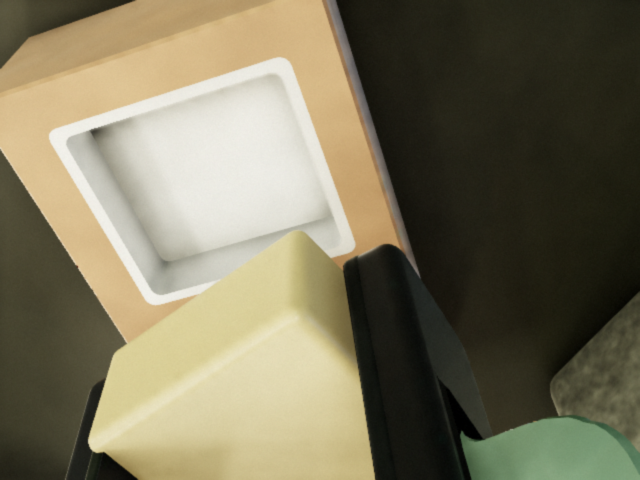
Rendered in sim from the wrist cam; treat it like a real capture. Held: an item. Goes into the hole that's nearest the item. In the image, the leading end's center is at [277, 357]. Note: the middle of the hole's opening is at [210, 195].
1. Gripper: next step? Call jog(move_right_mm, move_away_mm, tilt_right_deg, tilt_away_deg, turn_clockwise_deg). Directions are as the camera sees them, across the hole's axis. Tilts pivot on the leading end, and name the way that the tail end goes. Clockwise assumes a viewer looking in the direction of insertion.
jog(-11.8, -8.5, 0, 0, 21)
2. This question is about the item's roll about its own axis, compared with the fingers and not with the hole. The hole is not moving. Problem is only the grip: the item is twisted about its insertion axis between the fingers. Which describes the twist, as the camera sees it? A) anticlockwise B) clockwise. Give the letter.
A
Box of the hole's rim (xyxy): [61, 69, 344, 297]
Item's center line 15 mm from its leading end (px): [274, 448]
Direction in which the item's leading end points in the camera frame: [-0.03, -0.57, 0.82]
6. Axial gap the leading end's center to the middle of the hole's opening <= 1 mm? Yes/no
No
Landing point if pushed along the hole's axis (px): [281, 247]
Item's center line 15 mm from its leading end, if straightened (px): [274, 448]
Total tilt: 0°
